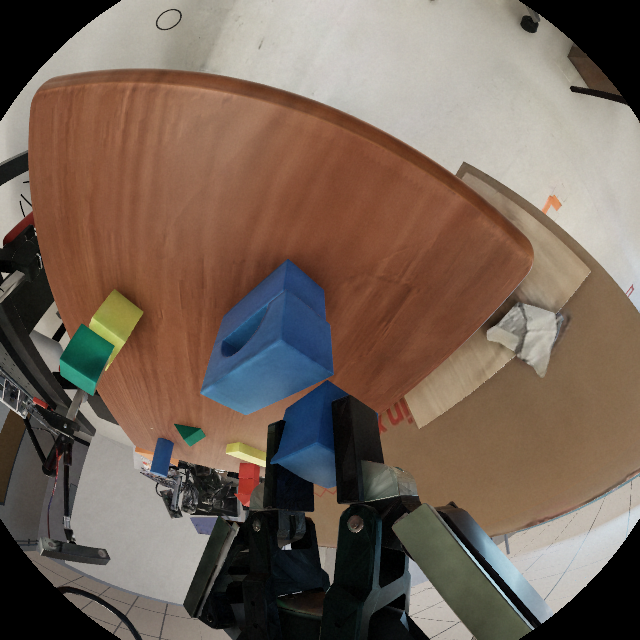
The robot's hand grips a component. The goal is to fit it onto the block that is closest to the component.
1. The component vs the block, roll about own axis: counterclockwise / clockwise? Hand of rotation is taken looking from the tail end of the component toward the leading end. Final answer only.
counterclockwise

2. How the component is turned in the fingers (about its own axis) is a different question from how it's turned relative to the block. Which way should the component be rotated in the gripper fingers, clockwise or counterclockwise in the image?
Clockwise

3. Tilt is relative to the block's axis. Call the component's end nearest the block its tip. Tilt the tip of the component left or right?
Left

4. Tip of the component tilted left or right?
Right

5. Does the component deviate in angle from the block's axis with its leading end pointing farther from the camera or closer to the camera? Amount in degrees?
11° farther

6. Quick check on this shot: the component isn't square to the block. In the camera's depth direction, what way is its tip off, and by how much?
Away from the camera, 11°

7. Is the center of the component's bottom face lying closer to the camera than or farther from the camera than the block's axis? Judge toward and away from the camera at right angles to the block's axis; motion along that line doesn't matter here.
farther

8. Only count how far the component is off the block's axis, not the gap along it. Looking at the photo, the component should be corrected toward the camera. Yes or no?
Yes

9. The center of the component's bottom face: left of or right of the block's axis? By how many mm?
32 mm right

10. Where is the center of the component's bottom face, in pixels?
(331, 411)

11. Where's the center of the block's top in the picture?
(259, 387)

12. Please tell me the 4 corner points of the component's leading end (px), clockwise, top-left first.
(285, 408), (327, 378), (378, 412), (334, 436)

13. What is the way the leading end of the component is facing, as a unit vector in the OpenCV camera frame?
[0.13, -0.53, 0.84]

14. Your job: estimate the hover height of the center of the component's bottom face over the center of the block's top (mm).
8

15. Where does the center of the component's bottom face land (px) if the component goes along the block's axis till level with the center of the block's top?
(330, 396)

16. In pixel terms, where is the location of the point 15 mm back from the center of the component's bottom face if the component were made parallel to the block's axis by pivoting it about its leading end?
(332, 443)

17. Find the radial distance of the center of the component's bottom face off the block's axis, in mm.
32
